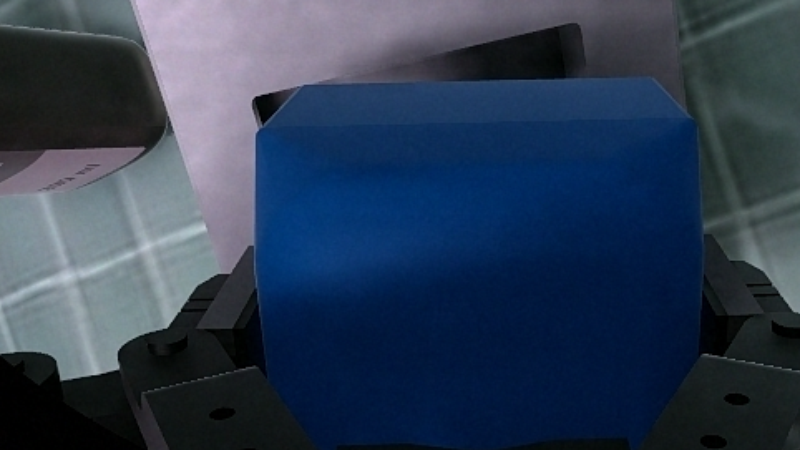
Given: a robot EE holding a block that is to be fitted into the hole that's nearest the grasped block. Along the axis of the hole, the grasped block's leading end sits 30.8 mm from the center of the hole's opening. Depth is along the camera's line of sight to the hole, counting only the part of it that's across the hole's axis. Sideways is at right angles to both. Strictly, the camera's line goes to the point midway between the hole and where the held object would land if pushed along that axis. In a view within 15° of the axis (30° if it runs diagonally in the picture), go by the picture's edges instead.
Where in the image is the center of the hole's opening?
(452, 215)
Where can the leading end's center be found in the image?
(482, 251)
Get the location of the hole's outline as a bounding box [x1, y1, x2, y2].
[249, 20, 622, 393]
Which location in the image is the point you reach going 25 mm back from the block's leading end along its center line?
(482, 302)
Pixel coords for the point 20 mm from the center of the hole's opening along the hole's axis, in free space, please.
(471, 247)
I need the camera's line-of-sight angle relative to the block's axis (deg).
19.3 degrees
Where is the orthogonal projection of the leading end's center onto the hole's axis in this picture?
(483, 266)
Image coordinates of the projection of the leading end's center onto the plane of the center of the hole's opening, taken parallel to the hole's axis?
(451, 202)
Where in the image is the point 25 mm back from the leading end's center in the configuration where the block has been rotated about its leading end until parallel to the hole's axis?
(514, 304)
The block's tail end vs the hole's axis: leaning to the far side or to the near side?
Near side
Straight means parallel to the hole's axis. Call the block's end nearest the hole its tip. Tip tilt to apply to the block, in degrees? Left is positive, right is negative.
+10.0°
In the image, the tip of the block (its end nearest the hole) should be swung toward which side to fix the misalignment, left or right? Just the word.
left
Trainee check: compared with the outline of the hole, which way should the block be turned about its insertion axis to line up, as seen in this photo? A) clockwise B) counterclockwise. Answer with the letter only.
B
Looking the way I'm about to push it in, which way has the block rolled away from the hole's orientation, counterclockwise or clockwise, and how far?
Clockwise, 9.6°.
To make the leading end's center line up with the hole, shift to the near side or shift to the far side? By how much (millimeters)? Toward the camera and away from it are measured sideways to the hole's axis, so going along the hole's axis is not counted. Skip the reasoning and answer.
Far side, 3 mm
